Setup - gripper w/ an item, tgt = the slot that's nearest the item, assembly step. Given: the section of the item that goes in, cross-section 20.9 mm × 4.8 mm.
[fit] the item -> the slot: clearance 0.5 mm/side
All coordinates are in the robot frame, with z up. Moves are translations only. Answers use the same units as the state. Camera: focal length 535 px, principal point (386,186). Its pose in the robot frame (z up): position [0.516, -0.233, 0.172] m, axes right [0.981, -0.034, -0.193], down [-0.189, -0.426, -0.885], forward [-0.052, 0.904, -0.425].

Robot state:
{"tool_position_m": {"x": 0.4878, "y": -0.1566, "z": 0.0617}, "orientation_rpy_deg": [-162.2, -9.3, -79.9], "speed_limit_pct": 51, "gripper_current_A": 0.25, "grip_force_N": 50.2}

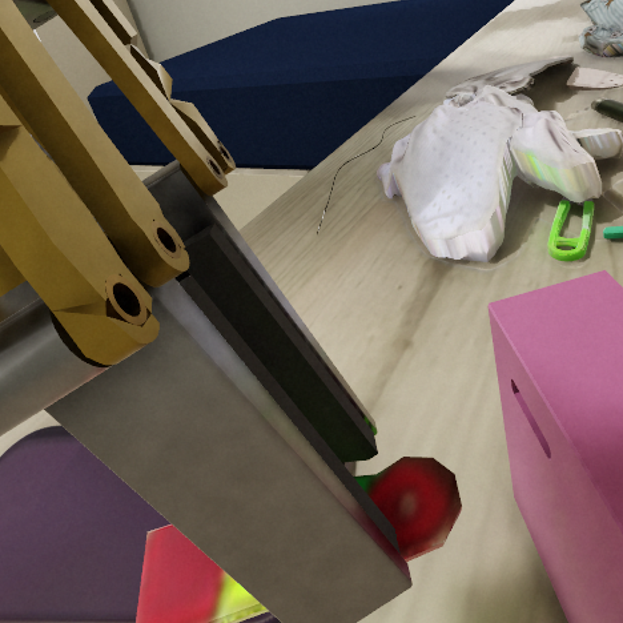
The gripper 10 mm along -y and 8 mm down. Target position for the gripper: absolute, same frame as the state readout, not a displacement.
{"x": 0.4878, "y": -0.1666, "z": 0.0537}
